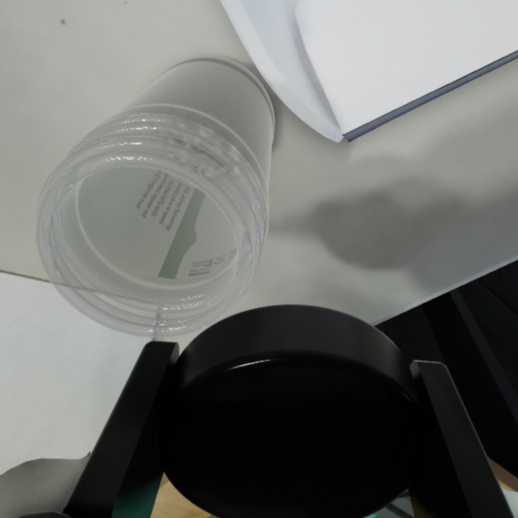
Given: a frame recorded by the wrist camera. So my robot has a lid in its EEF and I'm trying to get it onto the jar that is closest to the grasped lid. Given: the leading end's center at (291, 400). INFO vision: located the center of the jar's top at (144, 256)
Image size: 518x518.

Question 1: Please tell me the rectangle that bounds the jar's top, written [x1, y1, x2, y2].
[32, 152, 252, 340]
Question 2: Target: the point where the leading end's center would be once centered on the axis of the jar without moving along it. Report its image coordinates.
(128, 287)
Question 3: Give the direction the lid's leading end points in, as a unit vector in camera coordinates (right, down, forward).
[0.00, -0.49, 0.87]
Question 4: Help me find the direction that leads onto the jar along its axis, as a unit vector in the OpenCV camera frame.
[0.00, -0.47, 0.88]
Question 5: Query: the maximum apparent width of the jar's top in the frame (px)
226 px
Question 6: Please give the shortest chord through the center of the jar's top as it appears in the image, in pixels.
182 px
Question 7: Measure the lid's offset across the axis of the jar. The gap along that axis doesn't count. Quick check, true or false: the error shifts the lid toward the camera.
False
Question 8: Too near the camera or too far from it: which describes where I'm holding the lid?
Too far from it.
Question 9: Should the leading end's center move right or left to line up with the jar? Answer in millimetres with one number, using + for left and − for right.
+34.3
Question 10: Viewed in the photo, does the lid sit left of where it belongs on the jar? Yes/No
No
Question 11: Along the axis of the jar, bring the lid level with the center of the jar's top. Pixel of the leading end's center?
(290, 363)
